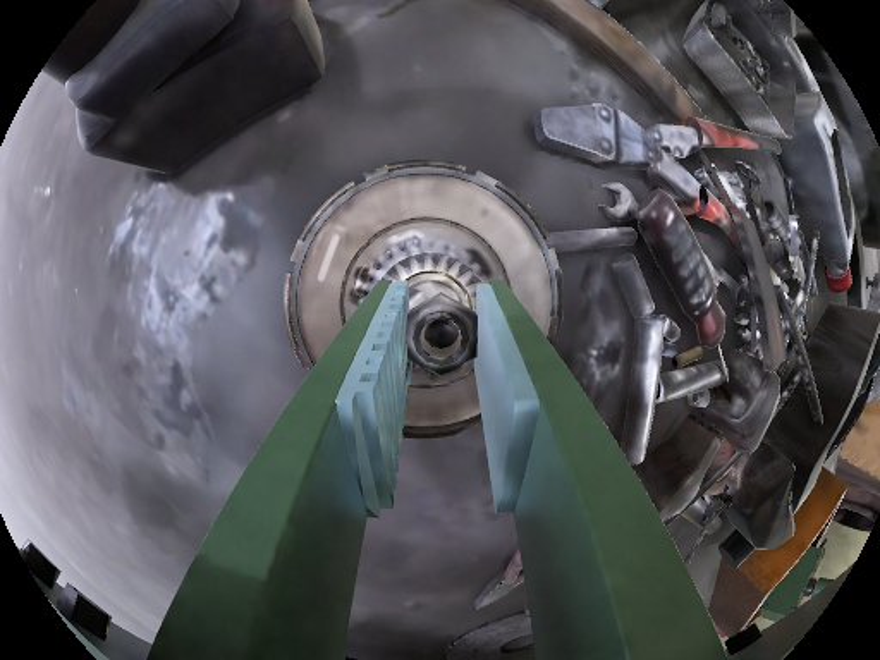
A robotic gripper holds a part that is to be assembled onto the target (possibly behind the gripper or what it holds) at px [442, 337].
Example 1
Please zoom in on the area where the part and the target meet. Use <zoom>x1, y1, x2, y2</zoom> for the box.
<zoom>360, 250, 540, 430</zoom>
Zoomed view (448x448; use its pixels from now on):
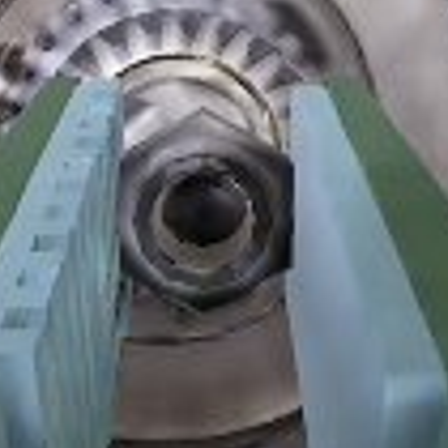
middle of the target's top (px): [205, 218]
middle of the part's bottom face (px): [203, 202]
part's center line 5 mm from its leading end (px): [202, 213]
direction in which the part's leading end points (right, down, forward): [0.01, -0.21, 0.98]
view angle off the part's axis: 12.1°
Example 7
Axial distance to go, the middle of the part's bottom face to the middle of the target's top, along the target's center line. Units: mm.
Can't tell exactly from nearly end-on: probably 0 to 10 mm. A look from the side would help.
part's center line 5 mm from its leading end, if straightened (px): [209, 213]
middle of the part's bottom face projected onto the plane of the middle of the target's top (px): [201, 199]
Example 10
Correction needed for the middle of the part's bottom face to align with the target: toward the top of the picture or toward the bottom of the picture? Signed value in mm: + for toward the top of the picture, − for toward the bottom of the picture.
-2.0
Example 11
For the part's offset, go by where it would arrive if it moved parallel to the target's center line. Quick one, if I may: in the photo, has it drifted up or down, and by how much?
Up, 2.0 mm
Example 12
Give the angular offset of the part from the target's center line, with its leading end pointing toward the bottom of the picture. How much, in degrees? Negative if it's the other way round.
0.0
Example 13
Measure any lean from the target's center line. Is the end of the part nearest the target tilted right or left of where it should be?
right
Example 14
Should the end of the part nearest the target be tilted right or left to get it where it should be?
left
